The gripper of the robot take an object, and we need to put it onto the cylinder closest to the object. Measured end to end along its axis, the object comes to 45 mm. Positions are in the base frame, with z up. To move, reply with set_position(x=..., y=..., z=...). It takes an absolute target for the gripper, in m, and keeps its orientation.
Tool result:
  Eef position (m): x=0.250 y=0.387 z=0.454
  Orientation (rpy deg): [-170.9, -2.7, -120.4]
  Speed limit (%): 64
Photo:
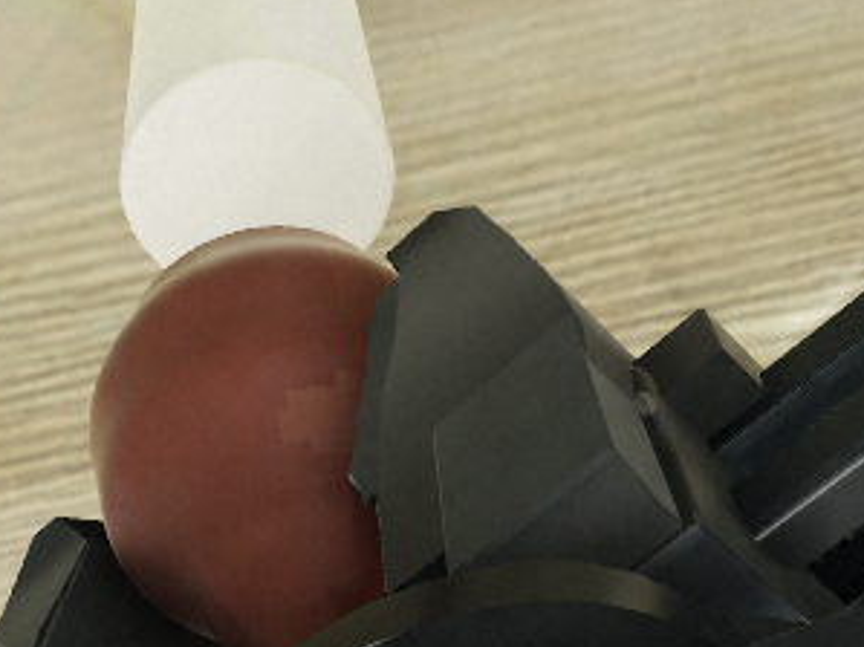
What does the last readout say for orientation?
[-170.9, -2.7, -120.4]
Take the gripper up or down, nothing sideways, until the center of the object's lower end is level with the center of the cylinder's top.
set_position(x=0.250, y=0.387, z=0.427)
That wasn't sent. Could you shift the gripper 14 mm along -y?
set_position(x=0.250, y=0.373, z=0.454)
